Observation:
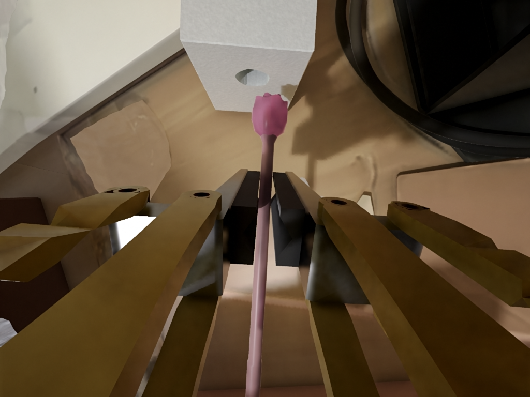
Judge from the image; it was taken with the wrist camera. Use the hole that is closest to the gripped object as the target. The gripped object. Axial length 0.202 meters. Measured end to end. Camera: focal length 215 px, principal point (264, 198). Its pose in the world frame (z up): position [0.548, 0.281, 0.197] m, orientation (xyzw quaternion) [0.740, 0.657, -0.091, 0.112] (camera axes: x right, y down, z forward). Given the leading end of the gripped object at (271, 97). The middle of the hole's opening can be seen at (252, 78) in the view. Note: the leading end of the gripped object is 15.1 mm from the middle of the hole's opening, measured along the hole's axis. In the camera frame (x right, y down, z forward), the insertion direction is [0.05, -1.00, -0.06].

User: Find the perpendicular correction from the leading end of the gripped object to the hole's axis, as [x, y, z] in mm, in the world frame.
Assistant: [-2.5, -14.2, -7.4]
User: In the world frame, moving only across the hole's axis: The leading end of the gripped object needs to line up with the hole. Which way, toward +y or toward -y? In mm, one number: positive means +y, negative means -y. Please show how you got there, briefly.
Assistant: Move to the right ≈ -11.4 mm, along [0.17, 0.93, -0.32]
Move further from the camera ≈ 11.6 mm, along [-0.06, -0.31, -0.95]
y: -11.4 × 0.93 + 11.6 × -0.31 = -14.2 mm
=> -14.2
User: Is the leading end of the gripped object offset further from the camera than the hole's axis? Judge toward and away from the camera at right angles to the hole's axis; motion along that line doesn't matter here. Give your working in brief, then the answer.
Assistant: Leading end at (271, 97), hole at (252, 78)
Gap along the axis ≈ 15.1 mm
Pushed straight in, it lands at (272, 69)
Its miss has a component of 10.1 px nearer to the camera
Scale that way ≈ 0.87 px/mm
Offset = 10.1 / 0.87 = 11.6 mm
=> no
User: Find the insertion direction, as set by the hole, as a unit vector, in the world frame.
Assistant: [-0.98, 0.17, 0.00]
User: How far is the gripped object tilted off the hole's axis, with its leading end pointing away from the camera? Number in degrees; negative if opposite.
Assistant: 0
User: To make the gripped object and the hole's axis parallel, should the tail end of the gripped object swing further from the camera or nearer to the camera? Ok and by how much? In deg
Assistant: 0 degrees
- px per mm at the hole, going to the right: 1.6
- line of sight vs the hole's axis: 65 degrees
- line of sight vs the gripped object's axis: 68 degrees
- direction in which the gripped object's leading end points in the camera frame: [0.06, -1.00, -0.06]
